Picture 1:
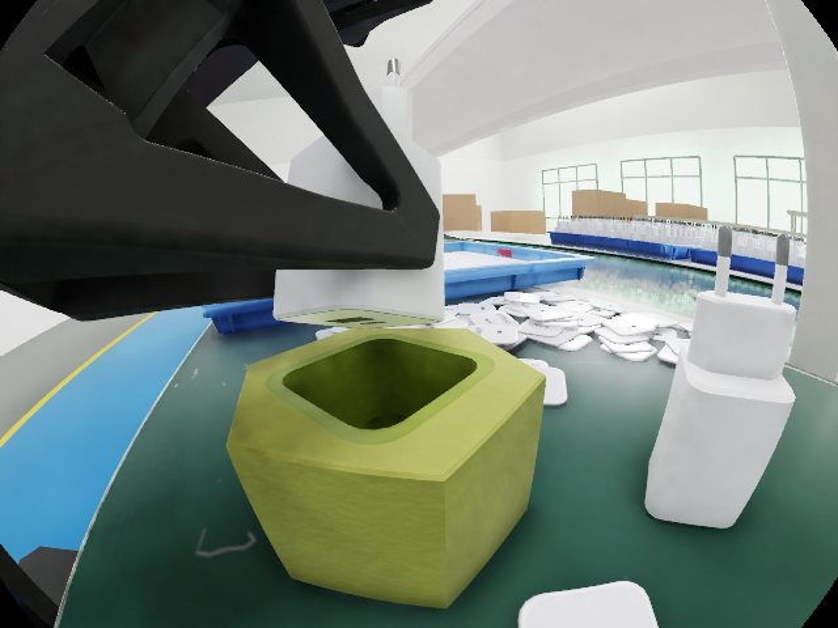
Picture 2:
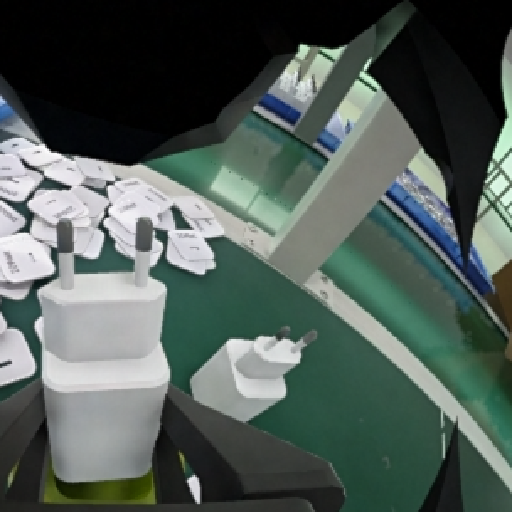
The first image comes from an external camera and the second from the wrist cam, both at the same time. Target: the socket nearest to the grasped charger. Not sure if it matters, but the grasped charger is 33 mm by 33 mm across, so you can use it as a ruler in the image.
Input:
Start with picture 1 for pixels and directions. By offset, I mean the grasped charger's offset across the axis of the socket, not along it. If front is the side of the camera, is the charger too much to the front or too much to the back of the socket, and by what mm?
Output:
Too much to the back, 4 mm.
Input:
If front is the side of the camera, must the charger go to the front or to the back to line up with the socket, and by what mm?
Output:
To the front, 4 mm.
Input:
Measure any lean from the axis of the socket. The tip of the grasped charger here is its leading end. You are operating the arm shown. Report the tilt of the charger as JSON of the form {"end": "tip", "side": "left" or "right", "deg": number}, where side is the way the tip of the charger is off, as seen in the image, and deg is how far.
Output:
{"end": "tip", "side": "left", "deg": 7}
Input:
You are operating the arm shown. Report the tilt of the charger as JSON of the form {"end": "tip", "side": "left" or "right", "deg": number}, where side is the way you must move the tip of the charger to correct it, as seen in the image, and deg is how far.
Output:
{"end": "tip", "side": "right", "deg": 7}
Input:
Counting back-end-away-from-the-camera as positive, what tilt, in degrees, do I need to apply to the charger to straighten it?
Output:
-23 degrees
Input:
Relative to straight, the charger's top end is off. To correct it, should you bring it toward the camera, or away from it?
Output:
toward
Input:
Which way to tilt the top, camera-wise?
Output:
Toward the camera.
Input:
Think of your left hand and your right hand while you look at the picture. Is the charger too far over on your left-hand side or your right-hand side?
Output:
It's too far over on the left-hand side.
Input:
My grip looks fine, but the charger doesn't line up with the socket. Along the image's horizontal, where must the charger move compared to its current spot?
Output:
To the right of it.
